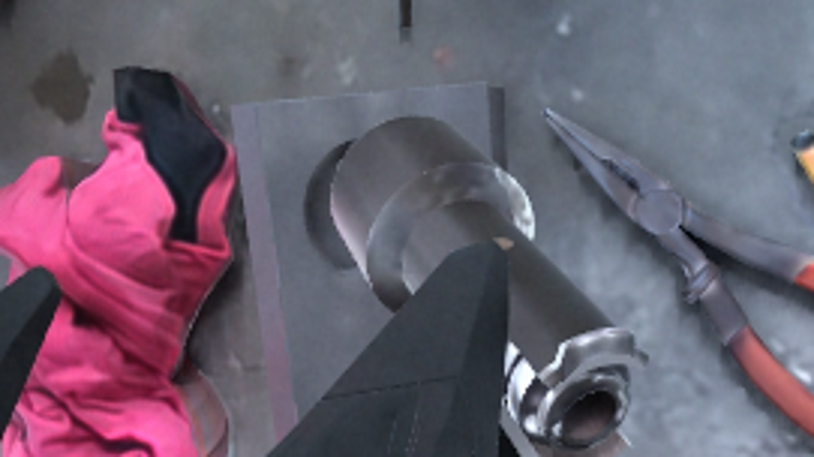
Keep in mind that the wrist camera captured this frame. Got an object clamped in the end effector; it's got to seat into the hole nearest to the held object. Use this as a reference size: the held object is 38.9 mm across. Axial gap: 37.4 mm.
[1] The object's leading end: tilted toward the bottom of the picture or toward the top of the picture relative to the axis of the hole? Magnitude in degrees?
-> up, 21 deg
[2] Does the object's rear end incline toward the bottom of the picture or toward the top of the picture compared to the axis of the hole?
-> down
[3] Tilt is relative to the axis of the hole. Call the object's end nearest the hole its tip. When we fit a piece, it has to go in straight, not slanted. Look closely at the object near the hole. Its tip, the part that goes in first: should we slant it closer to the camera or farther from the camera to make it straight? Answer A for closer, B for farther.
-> A
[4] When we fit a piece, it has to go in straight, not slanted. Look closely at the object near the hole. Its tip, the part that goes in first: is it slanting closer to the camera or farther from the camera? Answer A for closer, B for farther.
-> B
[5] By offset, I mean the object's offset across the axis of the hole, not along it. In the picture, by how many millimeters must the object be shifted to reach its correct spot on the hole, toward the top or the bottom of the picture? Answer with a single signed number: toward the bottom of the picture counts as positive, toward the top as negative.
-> +5.8 mm
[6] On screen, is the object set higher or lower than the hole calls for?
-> higher
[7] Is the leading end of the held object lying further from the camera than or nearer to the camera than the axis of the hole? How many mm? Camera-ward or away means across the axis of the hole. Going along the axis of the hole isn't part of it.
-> nearer, 11.7 mm
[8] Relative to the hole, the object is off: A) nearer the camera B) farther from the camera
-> A
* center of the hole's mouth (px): (365, 207)
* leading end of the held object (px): (406, 190)
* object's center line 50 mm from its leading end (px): (489, 292)
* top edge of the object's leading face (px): (427, 115)
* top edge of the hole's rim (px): (373, 139)
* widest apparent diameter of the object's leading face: 157 px
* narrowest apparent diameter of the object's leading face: 135 px
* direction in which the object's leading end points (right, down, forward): [-0.33, -0.47, 0.82]
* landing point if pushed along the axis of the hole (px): (333, 183)
